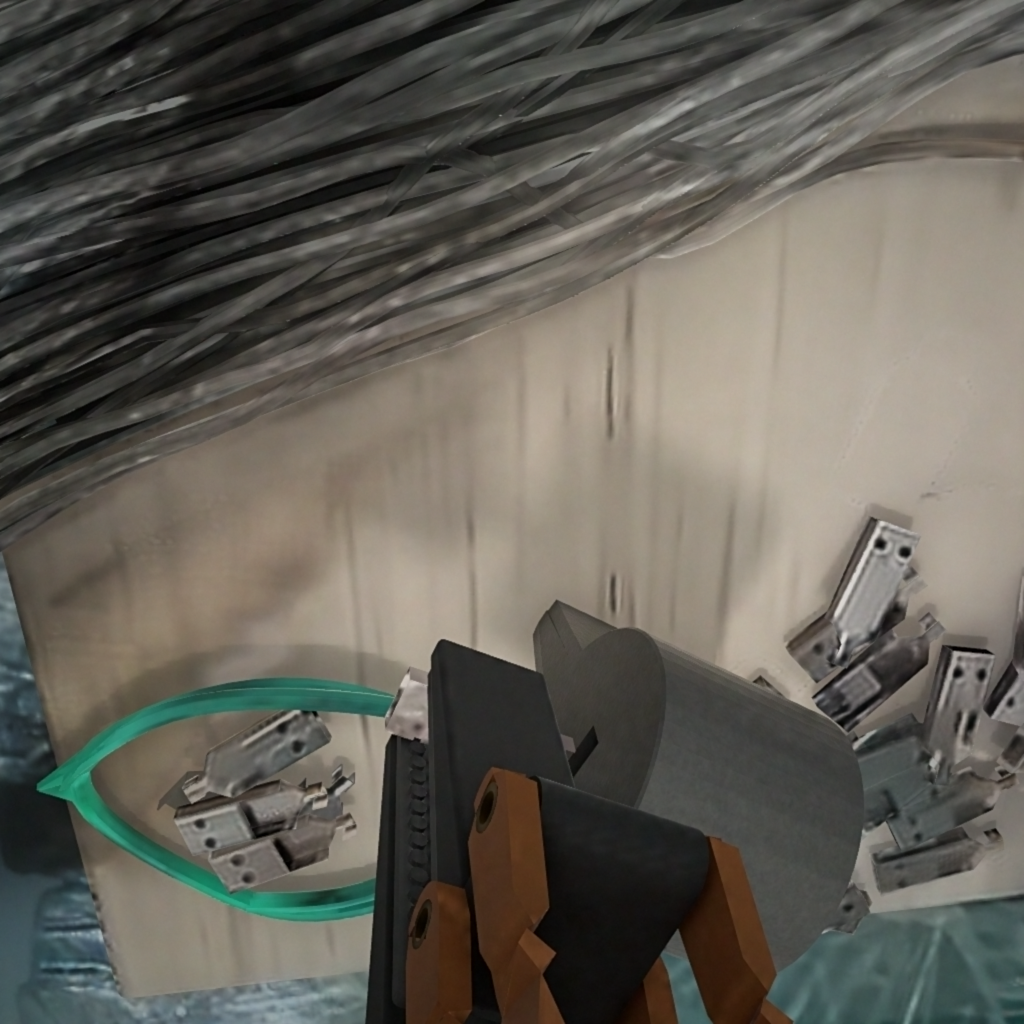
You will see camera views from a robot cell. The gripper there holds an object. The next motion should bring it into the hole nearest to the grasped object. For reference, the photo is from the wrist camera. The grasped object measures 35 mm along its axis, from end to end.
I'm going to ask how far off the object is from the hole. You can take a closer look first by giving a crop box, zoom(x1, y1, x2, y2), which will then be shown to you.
zoom(380, 560, 680, 860)
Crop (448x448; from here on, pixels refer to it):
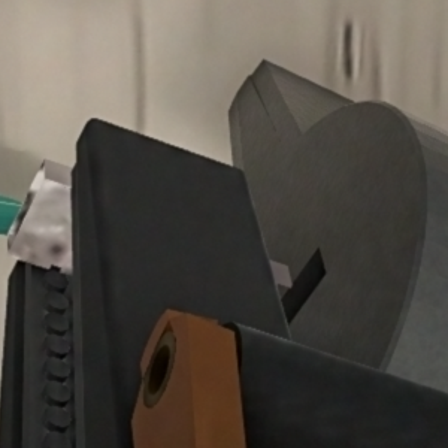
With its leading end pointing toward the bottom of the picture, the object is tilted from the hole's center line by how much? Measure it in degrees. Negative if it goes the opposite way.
-5
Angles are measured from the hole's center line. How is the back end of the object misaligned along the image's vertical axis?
Tilted down
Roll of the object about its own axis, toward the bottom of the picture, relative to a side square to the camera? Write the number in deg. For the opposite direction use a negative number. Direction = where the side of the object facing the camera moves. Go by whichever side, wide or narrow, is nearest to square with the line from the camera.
33
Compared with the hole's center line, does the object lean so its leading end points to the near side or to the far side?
Near side
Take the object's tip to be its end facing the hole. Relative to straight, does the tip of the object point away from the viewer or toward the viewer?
toward
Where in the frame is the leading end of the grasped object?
(282, 288)
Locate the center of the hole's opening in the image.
(295, 297)
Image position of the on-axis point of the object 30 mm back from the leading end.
(64, 218)
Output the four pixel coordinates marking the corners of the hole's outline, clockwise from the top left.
(319, 246), (326, 273), (271, 349), (265, 320)
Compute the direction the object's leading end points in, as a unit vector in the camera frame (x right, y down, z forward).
[0.91, 0.34, 0.25]
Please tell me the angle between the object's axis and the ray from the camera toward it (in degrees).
69 degrees
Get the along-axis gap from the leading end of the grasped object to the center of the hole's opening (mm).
2.3 mm
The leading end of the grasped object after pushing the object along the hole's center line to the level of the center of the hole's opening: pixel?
(297, 294)
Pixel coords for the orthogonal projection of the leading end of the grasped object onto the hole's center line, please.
(280, 291)
